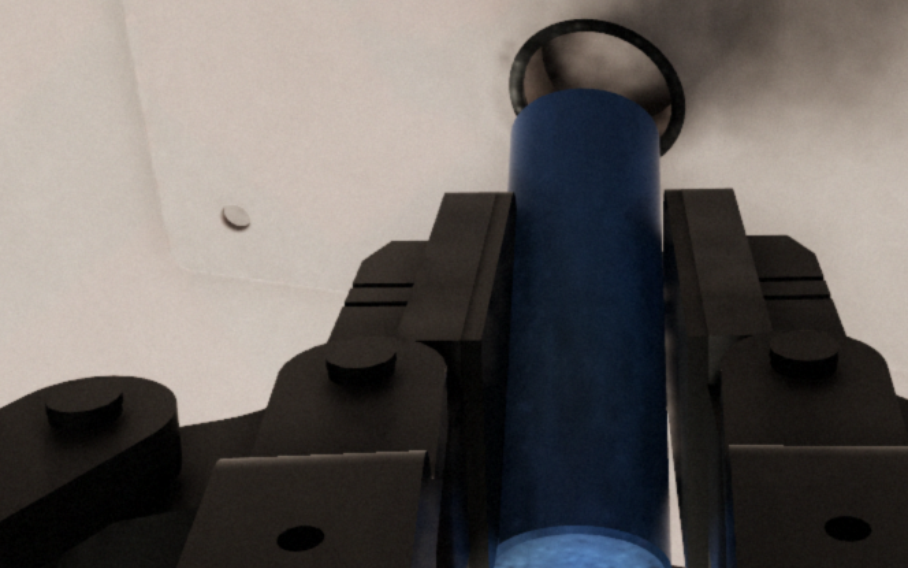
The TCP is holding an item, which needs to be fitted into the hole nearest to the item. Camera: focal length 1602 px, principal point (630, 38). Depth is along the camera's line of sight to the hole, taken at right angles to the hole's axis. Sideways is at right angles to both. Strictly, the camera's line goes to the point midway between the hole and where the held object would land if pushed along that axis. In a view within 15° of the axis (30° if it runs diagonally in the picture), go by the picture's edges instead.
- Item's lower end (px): (585, 134)
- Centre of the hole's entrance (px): (596, 98)
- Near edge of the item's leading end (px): (610, 87)
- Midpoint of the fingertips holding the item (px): (590, 311)
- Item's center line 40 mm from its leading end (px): (580, 475)
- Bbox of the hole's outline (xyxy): [522, 31, 671, 161]
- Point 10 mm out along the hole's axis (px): (573, 148)
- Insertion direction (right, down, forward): [0.22, -0.49, 0.84]
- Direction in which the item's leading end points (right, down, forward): [-0.01, -0.72, 0.69]
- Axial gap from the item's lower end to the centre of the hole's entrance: 4.7 mm
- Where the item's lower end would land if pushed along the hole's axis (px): (595, 110)
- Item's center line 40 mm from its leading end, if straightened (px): (474, 387)
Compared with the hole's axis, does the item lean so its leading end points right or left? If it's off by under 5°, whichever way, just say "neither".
Left
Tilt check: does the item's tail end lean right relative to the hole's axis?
Yes
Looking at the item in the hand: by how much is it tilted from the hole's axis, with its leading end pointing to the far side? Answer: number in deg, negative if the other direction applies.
-11
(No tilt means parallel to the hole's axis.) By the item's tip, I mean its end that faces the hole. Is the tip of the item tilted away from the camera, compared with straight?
No
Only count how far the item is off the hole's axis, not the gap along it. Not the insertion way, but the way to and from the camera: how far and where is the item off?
1.6 mm too far from the camera
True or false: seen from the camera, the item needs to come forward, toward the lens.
True
